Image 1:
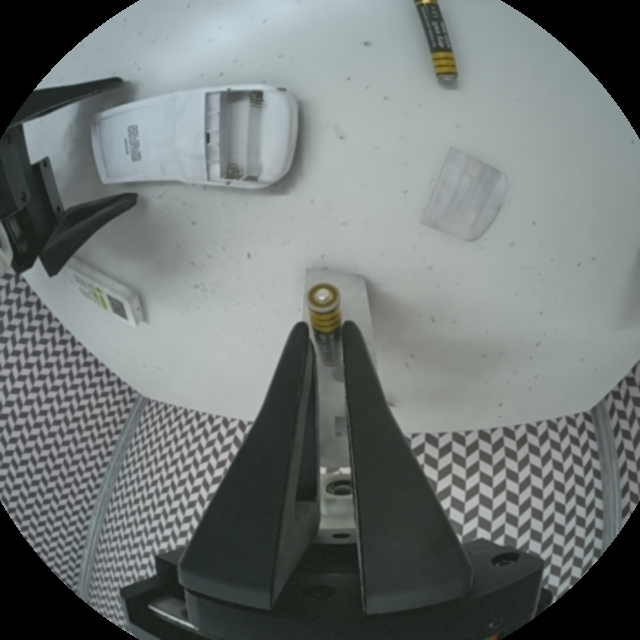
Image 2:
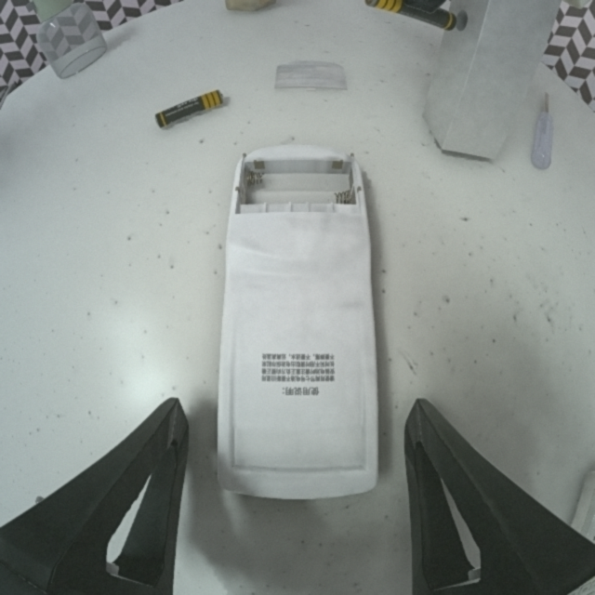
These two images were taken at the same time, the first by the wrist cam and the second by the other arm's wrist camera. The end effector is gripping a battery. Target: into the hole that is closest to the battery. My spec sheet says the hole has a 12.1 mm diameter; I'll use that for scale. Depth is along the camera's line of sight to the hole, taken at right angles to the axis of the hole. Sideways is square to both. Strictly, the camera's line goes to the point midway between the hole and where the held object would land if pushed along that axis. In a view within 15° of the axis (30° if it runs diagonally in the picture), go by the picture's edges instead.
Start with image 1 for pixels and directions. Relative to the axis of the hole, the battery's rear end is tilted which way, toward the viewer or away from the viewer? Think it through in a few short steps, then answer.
Leading end at x=330, y=356
30 mm back along its center line: x=326, y=319
If it were straight, that would be at x=346, y=310
The difference has a component of 13.6 px toward the viewer
At about 2.24 px/mm, that's 13.6 / 2.24 = 6.1 mm
Its rear end leans asin(6.1 / 30) = 12° that way, so its leading end points away from the viewer
Answer: toward
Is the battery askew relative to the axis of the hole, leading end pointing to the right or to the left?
right
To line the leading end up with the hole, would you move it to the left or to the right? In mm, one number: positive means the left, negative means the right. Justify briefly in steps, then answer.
Leading end at x=330, y=356, hole at x=343, y=371
Gap along the axis ≈ 8.6 mm
Pushed straight in, it lands at x=327, y=366
Its miss has a component of 16.2 px to the left
Scale that way ≈ 2.19 px/mm
Offset = 16.2 / 2.19 = 7.4 mm
Answer: -7.4
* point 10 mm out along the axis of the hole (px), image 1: x=348, y=360
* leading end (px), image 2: x=451, y=22
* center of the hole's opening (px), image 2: x=461, y=20
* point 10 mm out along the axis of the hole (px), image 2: x=443, y=15
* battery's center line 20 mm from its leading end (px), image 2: x=416, y=9
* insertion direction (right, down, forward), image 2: [1.00, -0.01, 0.00]
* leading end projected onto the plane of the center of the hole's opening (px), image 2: x=467, y=27
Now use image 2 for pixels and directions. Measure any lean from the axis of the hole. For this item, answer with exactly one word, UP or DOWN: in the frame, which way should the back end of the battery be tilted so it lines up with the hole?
DOWN
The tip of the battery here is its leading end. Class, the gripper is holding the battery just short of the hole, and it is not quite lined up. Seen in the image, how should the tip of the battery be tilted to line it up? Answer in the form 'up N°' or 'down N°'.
up 6°
